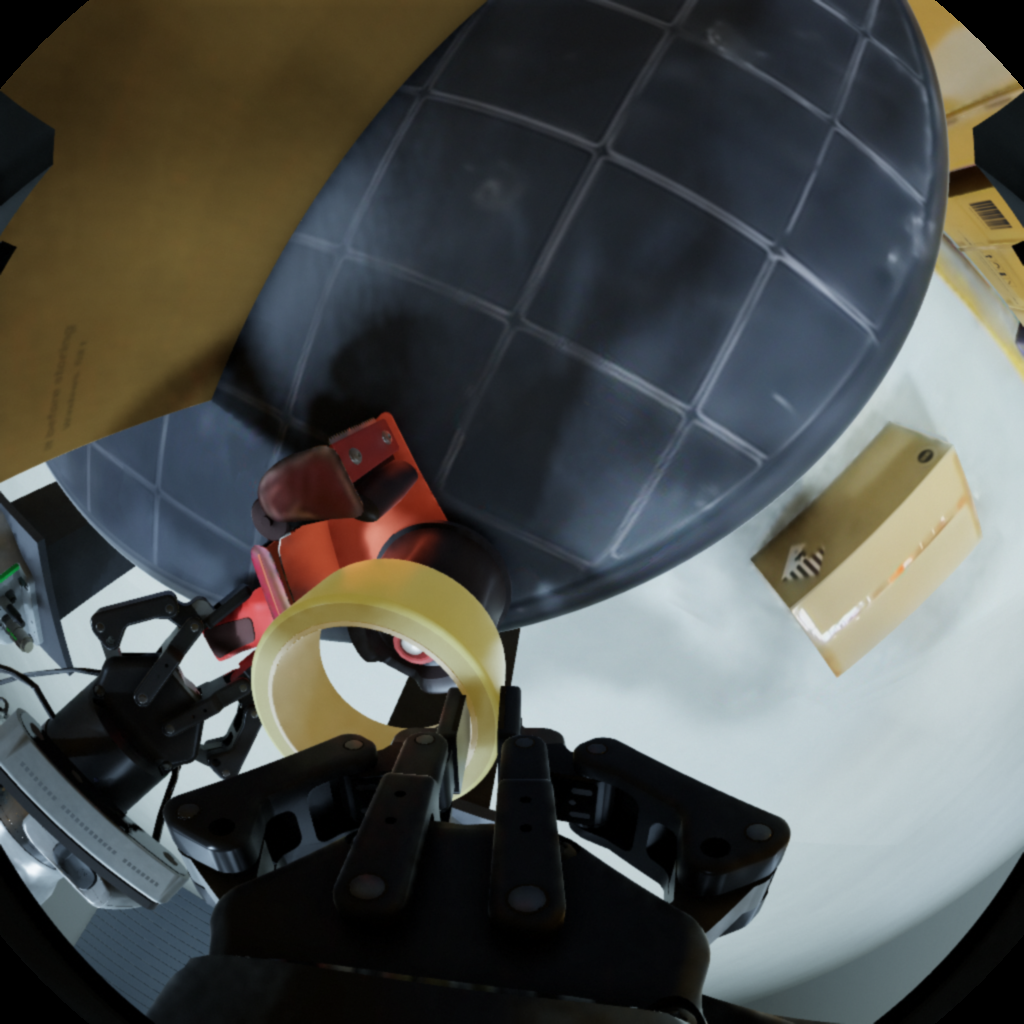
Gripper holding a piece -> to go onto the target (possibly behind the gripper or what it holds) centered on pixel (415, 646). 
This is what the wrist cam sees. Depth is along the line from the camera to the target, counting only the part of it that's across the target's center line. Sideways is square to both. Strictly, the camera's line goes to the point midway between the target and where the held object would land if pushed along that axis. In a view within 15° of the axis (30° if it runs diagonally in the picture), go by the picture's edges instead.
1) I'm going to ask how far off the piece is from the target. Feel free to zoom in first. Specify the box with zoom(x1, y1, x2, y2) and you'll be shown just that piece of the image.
zoom(250, 450, 600, 800)
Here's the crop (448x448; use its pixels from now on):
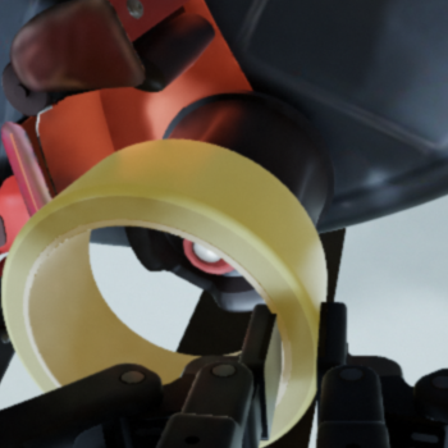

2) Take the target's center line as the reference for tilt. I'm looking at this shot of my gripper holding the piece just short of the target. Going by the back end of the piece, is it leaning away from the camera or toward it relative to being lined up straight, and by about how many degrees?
Toward the camera, 13°

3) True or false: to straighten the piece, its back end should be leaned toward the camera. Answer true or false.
false

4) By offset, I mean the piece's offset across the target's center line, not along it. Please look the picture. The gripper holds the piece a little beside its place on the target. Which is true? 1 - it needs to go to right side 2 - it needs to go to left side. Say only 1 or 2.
1

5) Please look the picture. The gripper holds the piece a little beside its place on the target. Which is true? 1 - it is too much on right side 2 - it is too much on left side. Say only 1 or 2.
2

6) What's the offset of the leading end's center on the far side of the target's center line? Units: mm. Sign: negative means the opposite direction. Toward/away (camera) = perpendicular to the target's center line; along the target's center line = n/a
2

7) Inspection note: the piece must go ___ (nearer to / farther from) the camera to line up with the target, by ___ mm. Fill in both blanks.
Nearer to, 2 mm

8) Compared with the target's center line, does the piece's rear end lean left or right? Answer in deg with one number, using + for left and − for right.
0
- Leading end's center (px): (188, 270)
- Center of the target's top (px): (211, 251)
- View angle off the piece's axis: 32°
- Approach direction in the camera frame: [0.11, -0.36, 0.93]
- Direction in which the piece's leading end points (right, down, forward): [0.01, -0.16, 0.99]
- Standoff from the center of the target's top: 12 mm
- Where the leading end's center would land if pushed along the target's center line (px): (198, 250)
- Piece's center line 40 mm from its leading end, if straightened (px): (148, 349)
